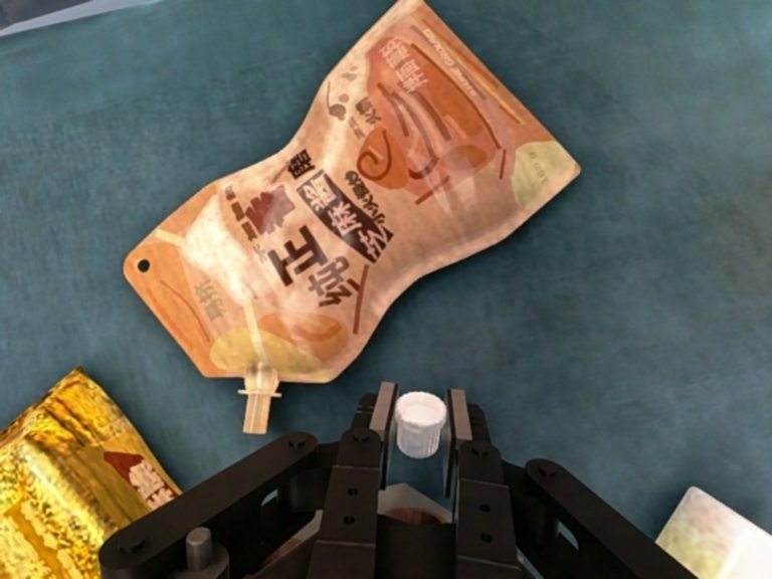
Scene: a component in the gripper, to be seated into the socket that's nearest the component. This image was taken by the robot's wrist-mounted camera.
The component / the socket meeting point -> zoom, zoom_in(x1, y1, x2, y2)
zoom_in(330, 340, 550, 560)
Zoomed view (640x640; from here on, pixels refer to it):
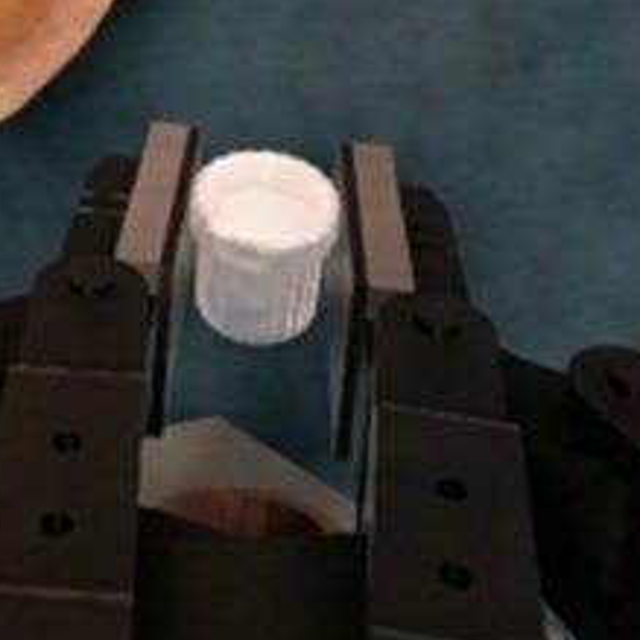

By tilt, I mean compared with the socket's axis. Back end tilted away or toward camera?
toward

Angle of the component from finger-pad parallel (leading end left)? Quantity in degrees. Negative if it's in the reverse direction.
0

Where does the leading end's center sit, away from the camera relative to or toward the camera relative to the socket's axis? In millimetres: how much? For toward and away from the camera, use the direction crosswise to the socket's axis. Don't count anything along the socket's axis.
away, 3.2 mm

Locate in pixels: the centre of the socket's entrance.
[245, 531]

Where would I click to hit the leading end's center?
[255, 302]

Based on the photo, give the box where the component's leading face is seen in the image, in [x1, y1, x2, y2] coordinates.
[195, 260, 315, 347]

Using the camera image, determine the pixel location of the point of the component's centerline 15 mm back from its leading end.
[263, 212]

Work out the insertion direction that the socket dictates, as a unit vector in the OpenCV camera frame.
[-0.06, 1.00, -0.03]

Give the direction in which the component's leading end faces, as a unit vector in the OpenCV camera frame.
[-0.04, 0.90, 0.43]

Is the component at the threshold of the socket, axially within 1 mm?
no

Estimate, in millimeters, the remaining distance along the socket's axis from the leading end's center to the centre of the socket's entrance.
28.2 mm

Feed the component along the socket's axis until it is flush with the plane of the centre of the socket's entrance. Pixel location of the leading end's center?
[241, 519]

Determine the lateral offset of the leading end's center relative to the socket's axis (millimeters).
3.3 mm
